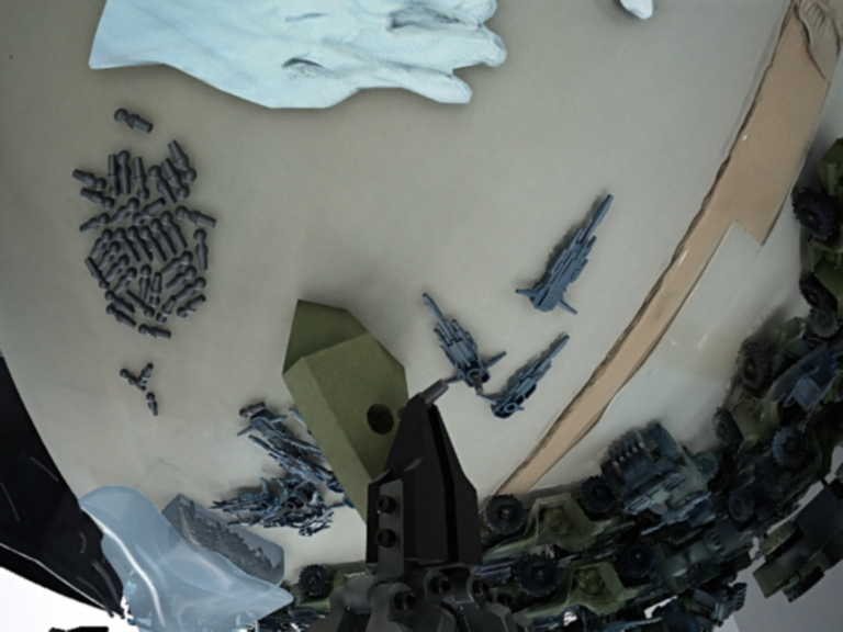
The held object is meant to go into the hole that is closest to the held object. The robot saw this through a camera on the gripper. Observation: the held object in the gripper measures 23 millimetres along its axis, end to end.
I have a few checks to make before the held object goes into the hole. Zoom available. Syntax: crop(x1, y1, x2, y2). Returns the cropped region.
crop(320, 340, 450, 470)
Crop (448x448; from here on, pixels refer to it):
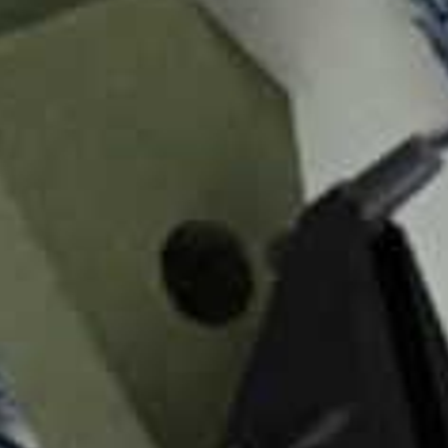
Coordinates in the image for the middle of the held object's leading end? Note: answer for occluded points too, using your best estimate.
[274, 276]
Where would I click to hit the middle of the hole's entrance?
[208, 272]
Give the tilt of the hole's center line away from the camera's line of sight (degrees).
37
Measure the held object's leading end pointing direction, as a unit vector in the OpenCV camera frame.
[-0.71, 0.65, 0.27]
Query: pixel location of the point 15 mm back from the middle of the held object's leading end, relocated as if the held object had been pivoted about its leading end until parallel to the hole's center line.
[360, 238]
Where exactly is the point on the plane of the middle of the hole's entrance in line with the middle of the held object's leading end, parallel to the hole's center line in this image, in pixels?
[205, 305]
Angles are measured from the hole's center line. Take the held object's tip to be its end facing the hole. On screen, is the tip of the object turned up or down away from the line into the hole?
down
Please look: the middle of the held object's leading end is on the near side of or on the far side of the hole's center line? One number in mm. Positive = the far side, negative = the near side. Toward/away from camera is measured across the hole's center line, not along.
-2.3
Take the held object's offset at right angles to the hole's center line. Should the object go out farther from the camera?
Yes
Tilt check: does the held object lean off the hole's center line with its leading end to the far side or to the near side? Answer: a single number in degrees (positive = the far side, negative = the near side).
-22
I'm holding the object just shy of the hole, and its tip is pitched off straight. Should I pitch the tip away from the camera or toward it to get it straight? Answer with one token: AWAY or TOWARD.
AWAY
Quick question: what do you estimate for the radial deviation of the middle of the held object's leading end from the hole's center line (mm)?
4.1
